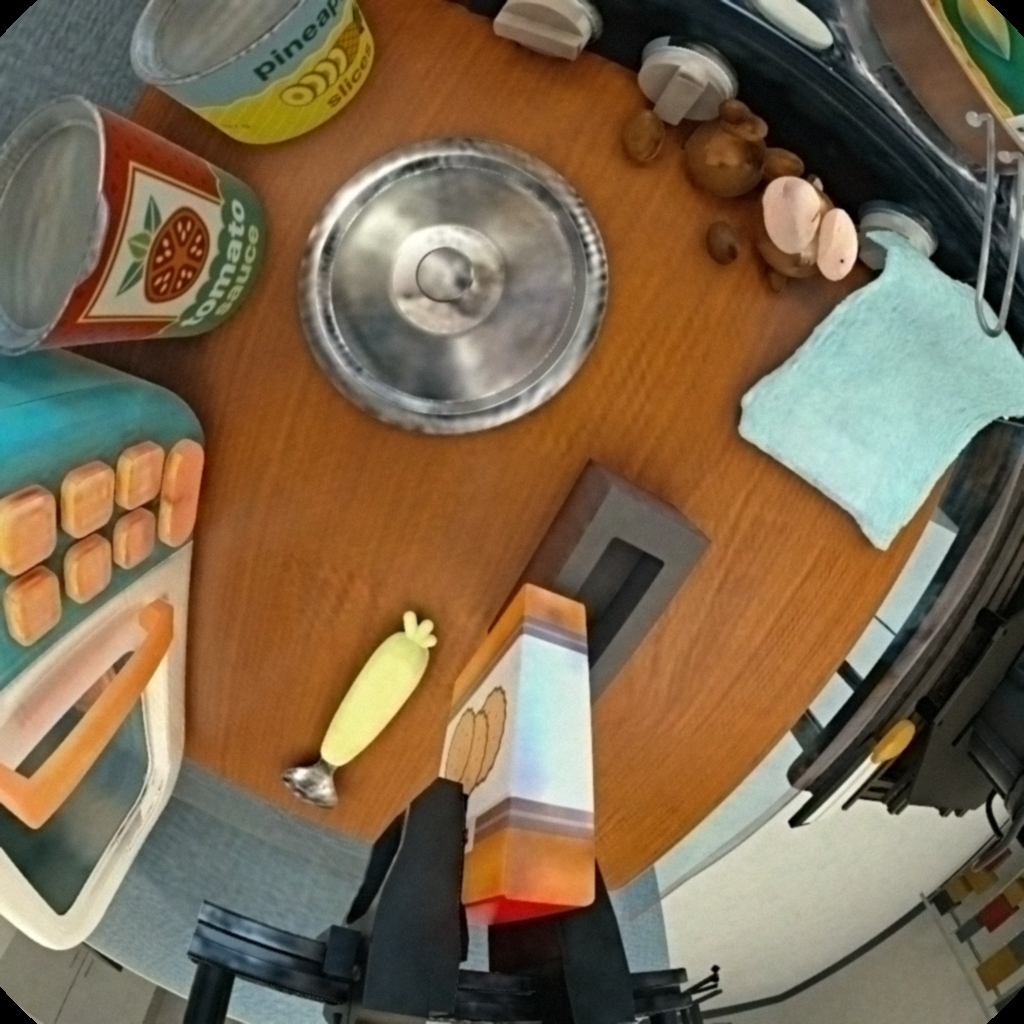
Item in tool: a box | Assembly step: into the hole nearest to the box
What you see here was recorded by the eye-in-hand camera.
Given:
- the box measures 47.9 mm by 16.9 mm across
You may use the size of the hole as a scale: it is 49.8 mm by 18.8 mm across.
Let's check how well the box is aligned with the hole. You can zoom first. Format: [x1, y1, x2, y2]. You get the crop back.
[270, 450, 790, 970]
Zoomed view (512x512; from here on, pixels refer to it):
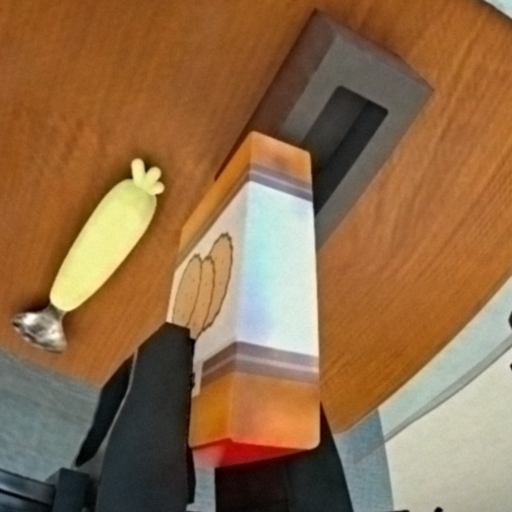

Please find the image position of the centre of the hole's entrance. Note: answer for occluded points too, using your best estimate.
(320, 164)

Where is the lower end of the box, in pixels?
(240, 192)

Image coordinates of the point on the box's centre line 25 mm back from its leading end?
(233, 269)

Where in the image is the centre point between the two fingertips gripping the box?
(210, 366)

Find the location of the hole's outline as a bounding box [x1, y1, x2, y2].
[253, 83, 390, 232]

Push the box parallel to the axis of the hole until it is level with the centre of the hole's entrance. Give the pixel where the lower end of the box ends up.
(239, 169)

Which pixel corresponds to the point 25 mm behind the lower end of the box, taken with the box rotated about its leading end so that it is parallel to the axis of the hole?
(242, 251)

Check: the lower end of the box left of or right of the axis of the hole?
left

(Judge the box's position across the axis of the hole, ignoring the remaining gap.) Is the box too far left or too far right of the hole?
left

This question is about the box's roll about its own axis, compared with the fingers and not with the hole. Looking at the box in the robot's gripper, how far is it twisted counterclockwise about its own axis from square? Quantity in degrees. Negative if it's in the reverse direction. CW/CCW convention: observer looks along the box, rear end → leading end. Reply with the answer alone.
3

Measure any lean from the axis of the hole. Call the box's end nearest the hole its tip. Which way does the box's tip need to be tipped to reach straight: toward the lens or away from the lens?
Away from the lens, by 15°.

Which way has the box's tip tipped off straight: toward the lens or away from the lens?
Toward the lens, by 15°.

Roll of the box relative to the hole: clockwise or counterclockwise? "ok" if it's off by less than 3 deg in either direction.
ok

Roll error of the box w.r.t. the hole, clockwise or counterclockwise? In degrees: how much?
2 deg counterclockwise

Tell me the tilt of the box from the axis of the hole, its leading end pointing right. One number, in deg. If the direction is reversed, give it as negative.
8
